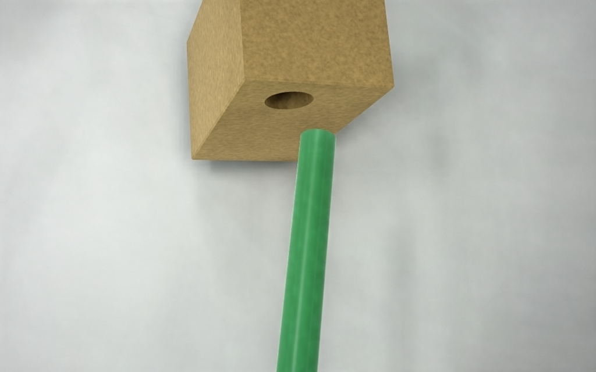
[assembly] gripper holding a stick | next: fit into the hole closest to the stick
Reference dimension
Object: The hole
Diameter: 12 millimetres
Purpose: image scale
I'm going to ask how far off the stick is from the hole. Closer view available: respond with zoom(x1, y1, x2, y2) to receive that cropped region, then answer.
zoom(190, 30, 450, 290)
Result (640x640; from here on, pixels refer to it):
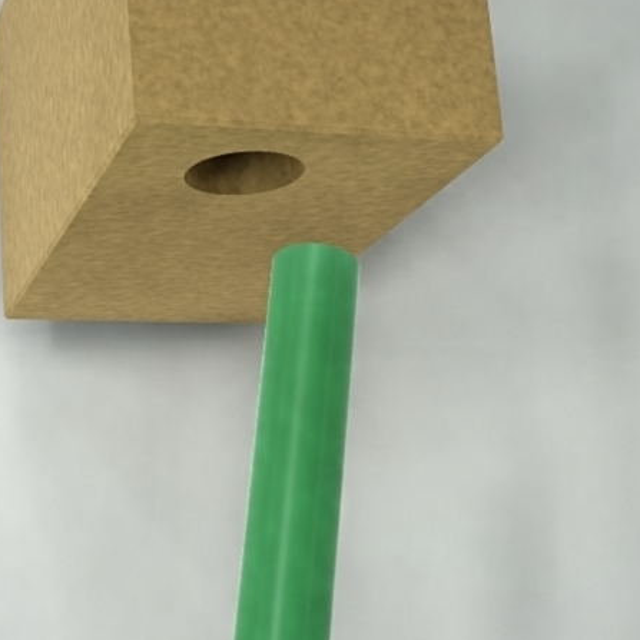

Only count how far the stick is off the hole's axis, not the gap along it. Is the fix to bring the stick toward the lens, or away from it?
Away from the lens, 7 mm.

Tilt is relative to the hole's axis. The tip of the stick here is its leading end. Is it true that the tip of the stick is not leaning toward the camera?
Yes

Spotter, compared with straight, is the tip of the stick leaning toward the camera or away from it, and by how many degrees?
Away from the camera, 11°

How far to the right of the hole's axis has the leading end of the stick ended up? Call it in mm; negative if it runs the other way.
6

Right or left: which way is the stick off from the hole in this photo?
It's off to the right.

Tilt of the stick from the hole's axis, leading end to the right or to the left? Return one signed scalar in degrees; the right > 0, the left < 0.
10

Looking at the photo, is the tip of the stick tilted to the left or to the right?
To the right.

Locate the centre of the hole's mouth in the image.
[244, 173]

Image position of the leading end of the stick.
[316, 264]

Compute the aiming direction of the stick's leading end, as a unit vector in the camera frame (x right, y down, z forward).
[0.10, -0.91, 0.39]

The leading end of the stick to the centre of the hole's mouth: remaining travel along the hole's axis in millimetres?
12 mm

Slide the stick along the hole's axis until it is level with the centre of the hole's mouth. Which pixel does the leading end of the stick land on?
[305, 140]
